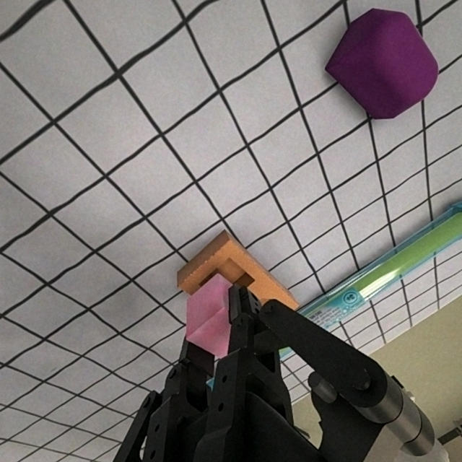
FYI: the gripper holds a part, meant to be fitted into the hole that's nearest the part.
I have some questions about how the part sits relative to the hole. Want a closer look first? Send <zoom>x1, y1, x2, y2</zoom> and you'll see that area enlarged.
<zoom>140, 200, 270, 330</zoom>
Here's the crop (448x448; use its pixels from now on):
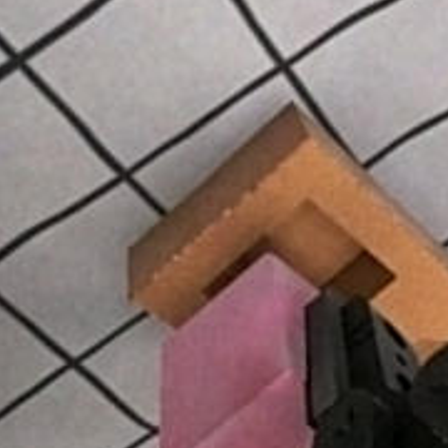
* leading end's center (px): x=267, y=336
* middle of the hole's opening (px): x=302, y=284
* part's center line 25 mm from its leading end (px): x=283, y=427
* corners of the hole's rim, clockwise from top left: x=198, y=291, x=307, y=196, x=399, y=277, x=297, y=361
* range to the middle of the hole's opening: 18.8 cm
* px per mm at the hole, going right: 4.0
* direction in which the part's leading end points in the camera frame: [-0.18, -0.43, 0.89]
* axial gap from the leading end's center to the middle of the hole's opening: 17.1 mm
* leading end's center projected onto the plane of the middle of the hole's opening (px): x=255, y=288
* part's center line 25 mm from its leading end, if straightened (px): x=289, y=426
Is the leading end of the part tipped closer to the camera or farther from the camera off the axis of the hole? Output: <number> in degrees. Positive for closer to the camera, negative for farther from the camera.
-1
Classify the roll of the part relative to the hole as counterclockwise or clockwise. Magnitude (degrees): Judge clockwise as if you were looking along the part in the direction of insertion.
counterclockwise, 1°
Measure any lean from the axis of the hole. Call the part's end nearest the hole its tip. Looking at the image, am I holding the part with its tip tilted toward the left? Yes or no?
No
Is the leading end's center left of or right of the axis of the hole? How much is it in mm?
left, 11.3 mm
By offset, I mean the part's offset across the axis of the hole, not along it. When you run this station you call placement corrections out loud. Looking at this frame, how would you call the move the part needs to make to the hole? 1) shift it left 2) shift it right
2
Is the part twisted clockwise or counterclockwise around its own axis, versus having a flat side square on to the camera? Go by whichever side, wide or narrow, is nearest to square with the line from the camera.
counterclockwise
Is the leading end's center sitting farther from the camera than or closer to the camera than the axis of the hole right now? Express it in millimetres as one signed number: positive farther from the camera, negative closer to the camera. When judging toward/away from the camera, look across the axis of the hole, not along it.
-3.3
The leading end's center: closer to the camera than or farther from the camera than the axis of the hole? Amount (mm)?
closer, 3.3 mm
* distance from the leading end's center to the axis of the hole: 11.7 mm
